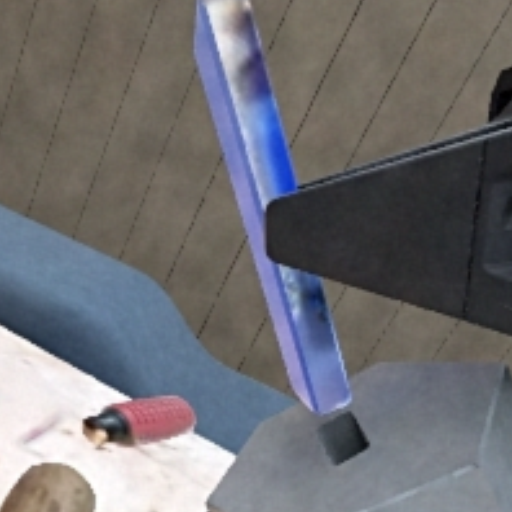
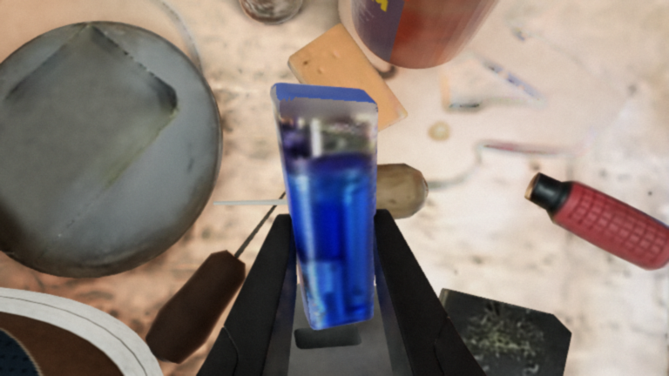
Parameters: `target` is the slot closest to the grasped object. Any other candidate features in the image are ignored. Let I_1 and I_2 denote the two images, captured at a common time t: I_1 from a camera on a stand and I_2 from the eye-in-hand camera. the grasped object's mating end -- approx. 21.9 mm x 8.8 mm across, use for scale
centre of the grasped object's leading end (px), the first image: (322, 399)
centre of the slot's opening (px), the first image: (340, 437)
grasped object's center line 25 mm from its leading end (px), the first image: (293, 295)
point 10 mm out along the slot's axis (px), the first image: (321, 401)
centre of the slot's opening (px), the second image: (327, 336)
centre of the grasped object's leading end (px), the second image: (339, 316)
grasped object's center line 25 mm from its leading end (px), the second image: (335, 265)
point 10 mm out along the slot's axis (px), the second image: (324, 313)
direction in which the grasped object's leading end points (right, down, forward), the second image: [0.05, 0.78, 0.63]
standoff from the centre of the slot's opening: 9 mm
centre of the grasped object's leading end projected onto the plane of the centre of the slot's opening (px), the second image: (340, 336)
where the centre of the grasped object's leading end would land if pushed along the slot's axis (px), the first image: (338, 429)
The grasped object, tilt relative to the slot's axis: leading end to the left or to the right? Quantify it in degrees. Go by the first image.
12 degrees left
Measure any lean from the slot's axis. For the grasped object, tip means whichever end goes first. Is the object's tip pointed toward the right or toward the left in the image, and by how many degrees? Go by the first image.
Toward the left, 12°
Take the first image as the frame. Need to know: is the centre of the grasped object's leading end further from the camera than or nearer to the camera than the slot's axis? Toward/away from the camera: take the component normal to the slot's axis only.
further
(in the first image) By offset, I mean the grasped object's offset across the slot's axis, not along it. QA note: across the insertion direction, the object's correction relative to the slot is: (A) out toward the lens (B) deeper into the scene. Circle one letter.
A
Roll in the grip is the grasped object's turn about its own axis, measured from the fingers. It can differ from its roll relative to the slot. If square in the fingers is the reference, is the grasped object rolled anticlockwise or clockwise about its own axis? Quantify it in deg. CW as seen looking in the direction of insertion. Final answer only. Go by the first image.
10 degrees anticlockwise
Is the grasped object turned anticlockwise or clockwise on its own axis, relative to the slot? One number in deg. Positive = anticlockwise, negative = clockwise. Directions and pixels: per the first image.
8
